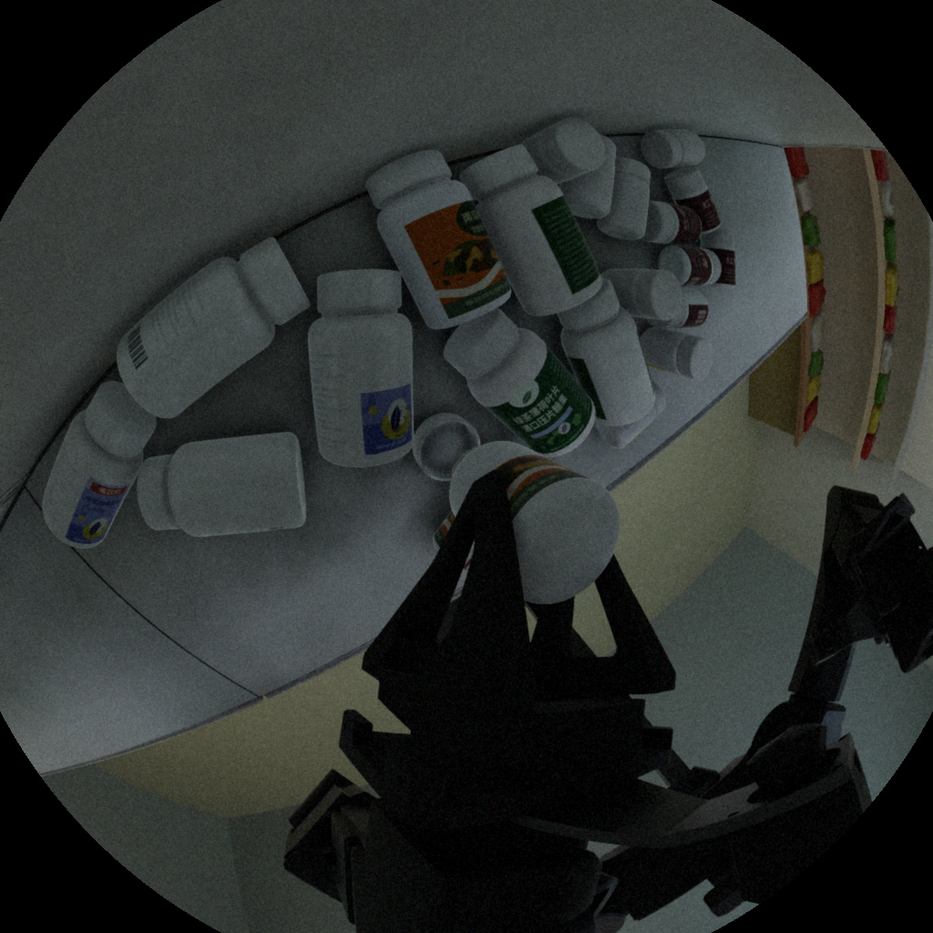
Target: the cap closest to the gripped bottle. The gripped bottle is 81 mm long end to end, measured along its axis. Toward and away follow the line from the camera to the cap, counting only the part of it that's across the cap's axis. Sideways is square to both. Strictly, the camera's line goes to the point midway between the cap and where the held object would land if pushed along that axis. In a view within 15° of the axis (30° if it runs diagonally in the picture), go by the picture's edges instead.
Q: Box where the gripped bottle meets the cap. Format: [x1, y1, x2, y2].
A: [340, 360, 630, 650]
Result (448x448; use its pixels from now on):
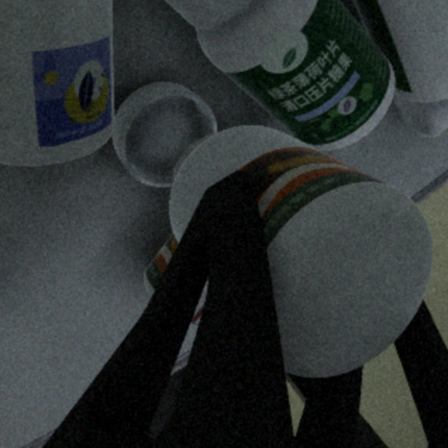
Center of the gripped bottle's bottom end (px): [219, 181]
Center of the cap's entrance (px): [170, 141]
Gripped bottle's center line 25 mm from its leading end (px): [250, 207]
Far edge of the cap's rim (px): [197, 169]
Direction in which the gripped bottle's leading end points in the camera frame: [-0.33, -0.27, 0.90]
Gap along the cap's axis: 35 mm
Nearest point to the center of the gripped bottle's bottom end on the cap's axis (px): [206, 180]
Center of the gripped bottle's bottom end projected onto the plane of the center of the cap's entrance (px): [182, 142]
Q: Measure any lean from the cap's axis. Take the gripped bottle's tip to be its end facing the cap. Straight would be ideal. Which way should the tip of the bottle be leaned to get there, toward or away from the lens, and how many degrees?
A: Toward the lens, 8°
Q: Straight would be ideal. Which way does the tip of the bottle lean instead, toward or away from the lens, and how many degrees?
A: Away from the lens, 8°
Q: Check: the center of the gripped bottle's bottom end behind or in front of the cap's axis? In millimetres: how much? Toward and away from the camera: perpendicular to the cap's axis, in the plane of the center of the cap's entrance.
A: 4 mm behind
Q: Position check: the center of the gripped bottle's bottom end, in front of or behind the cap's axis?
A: Behind
